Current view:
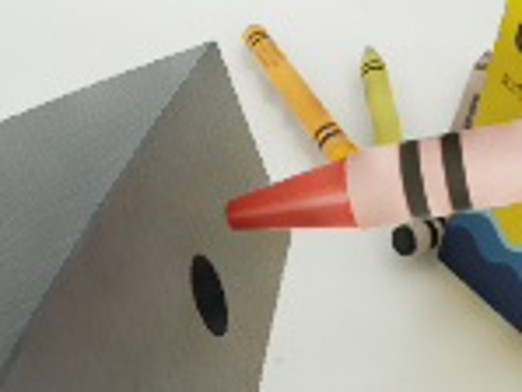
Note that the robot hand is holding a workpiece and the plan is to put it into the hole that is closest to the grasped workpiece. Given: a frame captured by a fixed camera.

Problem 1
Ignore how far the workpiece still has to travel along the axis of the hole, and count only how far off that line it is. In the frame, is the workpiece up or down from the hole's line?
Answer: It's up from the line in the frame.
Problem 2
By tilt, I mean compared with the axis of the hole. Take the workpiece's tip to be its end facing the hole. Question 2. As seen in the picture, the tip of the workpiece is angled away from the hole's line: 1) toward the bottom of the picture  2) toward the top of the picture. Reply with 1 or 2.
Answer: 2
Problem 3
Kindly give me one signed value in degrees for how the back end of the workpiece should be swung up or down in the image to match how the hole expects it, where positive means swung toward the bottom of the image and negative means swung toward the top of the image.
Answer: -5°
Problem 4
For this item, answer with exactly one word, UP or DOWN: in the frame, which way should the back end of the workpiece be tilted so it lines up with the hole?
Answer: UP
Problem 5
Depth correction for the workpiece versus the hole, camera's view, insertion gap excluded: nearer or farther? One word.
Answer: farther
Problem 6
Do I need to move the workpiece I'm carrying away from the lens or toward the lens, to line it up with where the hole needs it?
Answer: I need to move it away from the lens.
